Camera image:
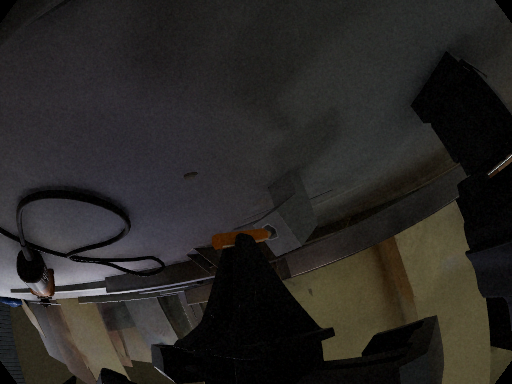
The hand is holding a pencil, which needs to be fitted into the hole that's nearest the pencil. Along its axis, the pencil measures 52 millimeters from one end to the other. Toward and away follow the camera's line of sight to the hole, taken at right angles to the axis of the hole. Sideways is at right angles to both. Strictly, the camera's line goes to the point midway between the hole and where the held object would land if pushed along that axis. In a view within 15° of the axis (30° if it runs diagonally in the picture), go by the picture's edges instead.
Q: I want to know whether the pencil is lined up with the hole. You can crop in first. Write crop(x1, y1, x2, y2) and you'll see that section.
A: crop(230, 190, 330, 290)
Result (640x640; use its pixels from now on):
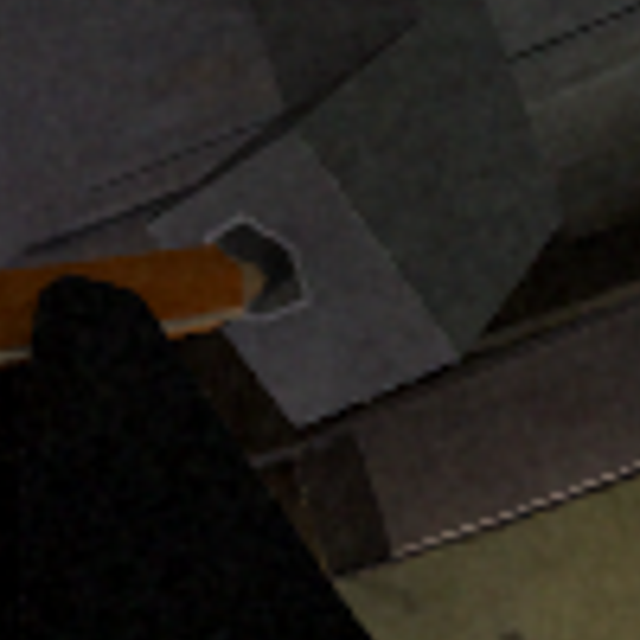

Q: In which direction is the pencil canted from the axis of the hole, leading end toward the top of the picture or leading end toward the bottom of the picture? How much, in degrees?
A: 22° down

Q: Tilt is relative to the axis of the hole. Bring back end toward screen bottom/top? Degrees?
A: Toward screen bottom, 22°

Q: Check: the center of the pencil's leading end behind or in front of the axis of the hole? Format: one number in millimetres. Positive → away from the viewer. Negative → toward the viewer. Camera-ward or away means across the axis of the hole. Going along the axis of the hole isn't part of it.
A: -5

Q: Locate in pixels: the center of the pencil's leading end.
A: (268, 277)

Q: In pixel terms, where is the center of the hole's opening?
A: (256, 271)

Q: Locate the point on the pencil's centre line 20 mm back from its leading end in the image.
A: (151, 297)

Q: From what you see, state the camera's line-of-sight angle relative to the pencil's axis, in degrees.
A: 41

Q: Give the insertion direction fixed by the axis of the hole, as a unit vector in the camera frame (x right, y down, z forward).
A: [0.56, -0.35, 0.75]

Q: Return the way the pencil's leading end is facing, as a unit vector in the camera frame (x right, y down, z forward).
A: [0.70, 0.03, 0.72]

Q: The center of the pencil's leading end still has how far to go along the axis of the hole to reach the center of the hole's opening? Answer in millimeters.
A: 4 mm

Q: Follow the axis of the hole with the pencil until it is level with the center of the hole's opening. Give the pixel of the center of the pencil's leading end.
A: (285, 261)

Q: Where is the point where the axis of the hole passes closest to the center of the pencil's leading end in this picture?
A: (239, 287)

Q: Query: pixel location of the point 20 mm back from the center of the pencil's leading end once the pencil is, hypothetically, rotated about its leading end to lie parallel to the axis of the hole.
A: (175, 365)
